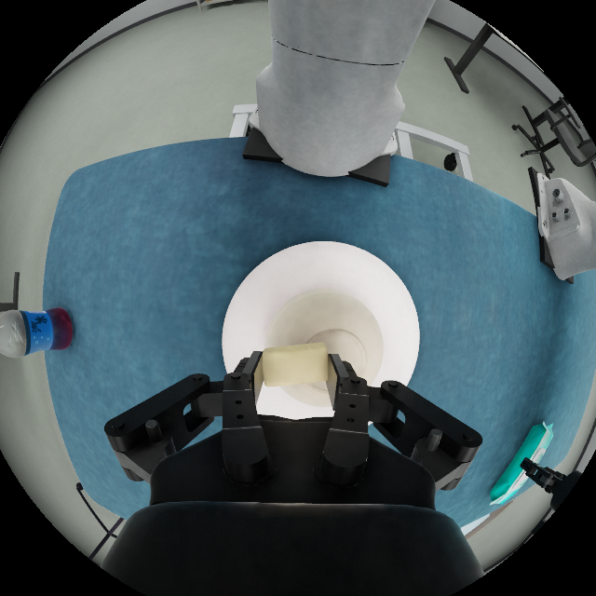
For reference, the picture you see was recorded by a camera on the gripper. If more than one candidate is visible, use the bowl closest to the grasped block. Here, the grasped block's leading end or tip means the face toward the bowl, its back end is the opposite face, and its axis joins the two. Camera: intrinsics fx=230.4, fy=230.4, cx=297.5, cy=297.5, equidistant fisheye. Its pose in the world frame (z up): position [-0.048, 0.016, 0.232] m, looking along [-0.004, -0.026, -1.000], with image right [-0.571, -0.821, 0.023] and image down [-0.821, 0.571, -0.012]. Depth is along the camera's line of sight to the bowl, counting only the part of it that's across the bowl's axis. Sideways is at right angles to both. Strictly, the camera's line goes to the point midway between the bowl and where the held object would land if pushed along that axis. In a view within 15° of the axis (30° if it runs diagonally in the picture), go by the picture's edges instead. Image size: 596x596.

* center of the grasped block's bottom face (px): (295, 360)
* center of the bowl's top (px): (333, 362)
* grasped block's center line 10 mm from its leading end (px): (295, 365)
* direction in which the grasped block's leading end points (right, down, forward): [-0.01, -0.06, 1.00]
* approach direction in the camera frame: [-0.02, 0.01, 1.00]
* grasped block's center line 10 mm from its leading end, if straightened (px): (295, 364)
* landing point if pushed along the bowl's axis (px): (295, 357)
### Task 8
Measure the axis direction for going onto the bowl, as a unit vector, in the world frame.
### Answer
[0.00, 0.00, -1.00]
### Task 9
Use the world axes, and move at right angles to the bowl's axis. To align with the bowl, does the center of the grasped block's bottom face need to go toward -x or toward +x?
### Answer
-x
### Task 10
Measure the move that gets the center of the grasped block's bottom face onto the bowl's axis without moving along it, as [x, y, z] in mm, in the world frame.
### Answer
[-19.6, -21.6, 0.0]
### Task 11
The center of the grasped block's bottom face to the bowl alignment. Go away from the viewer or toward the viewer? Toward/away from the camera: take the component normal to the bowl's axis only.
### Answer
away
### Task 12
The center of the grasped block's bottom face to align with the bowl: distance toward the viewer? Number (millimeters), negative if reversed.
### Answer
-13.5
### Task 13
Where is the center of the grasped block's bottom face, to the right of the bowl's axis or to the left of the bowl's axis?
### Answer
left
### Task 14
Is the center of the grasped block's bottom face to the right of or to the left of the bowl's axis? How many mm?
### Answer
25.9 mm left
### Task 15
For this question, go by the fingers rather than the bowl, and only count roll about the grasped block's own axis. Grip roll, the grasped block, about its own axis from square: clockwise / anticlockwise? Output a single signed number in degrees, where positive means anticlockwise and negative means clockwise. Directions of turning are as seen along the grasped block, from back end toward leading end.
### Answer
9
